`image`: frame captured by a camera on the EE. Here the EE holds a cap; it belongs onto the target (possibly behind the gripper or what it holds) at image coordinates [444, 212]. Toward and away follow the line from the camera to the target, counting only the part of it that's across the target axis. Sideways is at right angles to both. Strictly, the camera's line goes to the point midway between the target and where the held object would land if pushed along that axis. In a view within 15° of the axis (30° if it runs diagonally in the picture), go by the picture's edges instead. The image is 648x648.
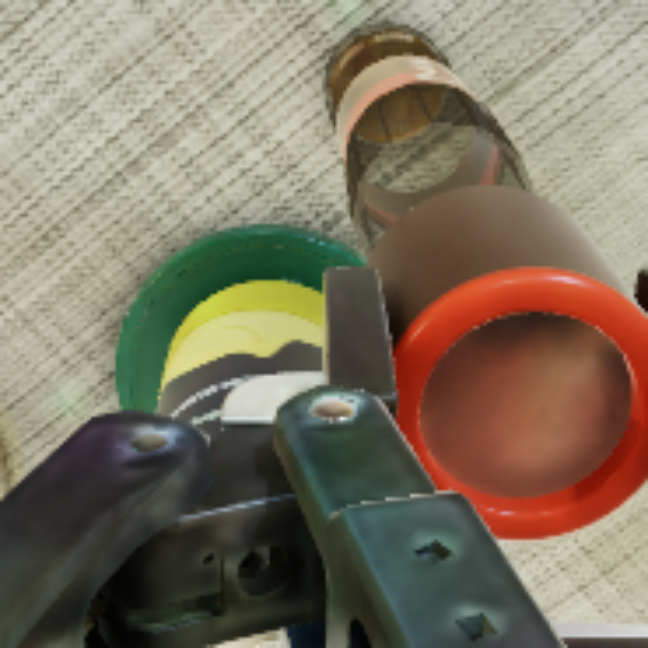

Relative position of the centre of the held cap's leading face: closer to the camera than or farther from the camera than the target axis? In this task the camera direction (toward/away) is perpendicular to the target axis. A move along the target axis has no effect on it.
Farther

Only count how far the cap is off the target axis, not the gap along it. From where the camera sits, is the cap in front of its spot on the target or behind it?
behind
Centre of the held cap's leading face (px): (481, 305)
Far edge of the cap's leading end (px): (522, 410)
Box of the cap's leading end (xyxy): [356, 183, 605, 418]
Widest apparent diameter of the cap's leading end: 252 px
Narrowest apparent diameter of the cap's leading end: 231 px
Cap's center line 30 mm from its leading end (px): (513, 394)
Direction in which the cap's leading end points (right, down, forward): [-0.01, -0.32, 0.95]
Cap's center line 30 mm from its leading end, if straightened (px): (516, 394)
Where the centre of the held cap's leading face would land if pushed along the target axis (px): (453, 233)
